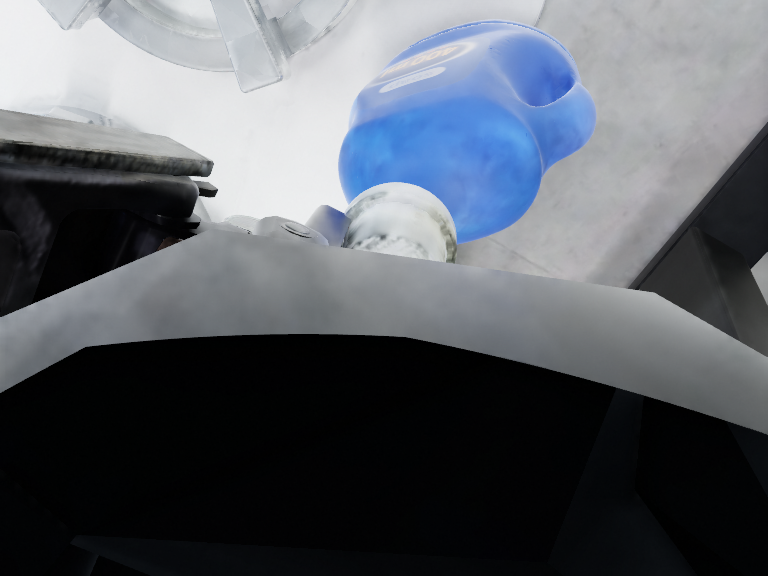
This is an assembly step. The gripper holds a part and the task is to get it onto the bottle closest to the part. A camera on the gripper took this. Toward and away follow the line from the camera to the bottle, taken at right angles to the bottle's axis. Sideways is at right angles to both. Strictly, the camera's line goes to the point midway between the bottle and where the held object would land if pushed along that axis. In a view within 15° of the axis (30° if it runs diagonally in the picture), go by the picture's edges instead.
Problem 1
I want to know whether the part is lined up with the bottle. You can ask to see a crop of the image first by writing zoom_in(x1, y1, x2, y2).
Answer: zoom_in(280, 120, 520, 360)
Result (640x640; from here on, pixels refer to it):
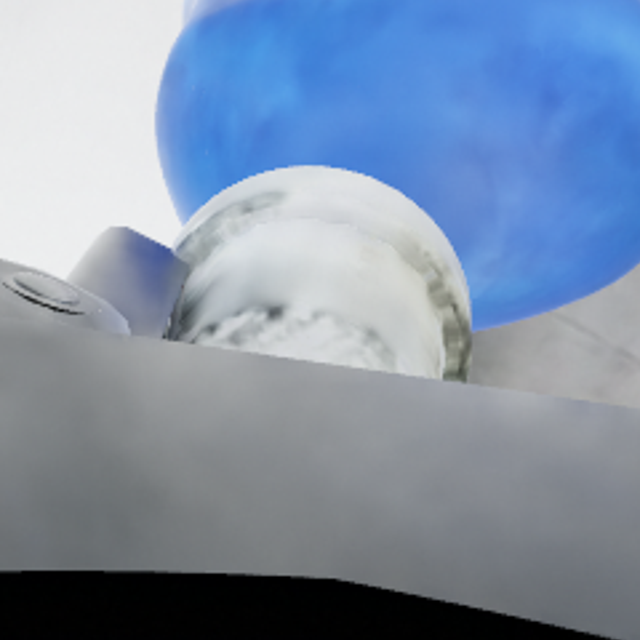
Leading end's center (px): x=312, y=317
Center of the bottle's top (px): x=408, y=211
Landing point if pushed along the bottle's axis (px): x=369, y=202
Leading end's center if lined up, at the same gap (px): x=356, y=328

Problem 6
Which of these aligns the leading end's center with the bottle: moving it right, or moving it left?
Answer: Right
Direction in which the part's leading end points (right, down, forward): [0.08, -0.40, 0.91]

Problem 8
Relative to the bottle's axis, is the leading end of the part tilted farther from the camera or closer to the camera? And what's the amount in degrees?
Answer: Farther, 7.8°
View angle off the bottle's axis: 23.8°

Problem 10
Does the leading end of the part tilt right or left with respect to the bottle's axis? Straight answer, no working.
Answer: Left

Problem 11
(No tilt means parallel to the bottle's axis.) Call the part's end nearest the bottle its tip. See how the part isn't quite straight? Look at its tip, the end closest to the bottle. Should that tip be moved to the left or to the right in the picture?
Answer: Right
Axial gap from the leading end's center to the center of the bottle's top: 25.1 mm
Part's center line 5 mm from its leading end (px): x=308, y=339
